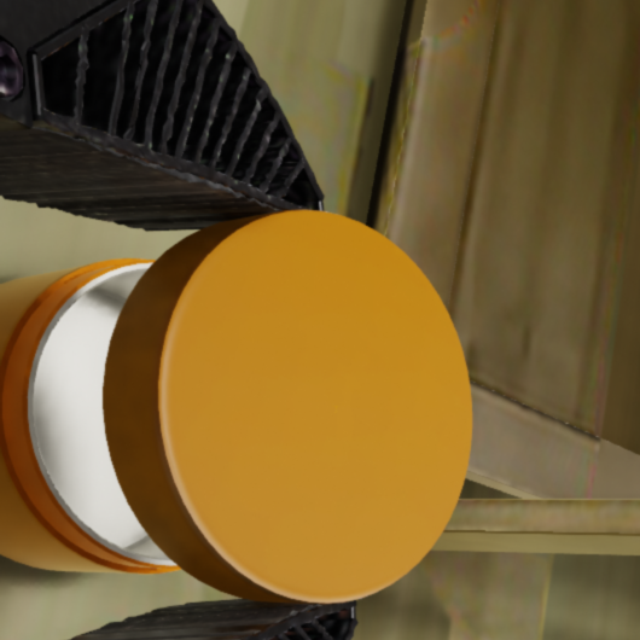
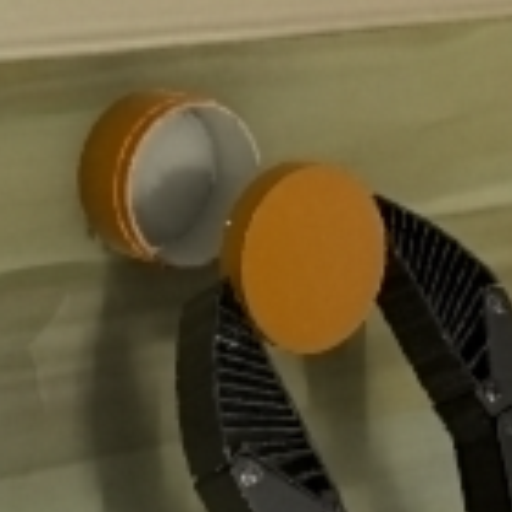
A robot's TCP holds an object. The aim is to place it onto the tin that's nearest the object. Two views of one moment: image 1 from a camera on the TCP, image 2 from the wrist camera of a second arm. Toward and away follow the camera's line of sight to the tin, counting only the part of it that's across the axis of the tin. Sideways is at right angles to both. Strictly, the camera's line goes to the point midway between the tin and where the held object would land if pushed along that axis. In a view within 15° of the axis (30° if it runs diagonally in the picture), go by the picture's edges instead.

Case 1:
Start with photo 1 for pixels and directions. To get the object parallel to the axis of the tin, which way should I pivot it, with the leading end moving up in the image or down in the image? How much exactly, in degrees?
1° down
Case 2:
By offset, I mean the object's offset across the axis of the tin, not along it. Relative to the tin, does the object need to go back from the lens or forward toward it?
Back from the lens, 14.8 mm.
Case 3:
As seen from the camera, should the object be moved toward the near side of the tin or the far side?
far
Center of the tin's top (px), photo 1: (176,414)
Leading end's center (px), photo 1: (280,411)
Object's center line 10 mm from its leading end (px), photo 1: (330,408)
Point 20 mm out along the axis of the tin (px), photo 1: (257,408)
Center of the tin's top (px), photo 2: (195,184)
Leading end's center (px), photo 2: (293,252)
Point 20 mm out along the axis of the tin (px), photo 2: (231,194)
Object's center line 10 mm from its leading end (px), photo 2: (313,258)
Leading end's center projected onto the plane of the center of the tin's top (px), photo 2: (212,227)
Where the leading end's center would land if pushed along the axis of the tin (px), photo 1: (91,426)
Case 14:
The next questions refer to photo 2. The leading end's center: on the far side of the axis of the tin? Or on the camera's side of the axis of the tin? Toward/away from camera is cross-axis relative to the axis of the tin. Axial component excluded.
Far side
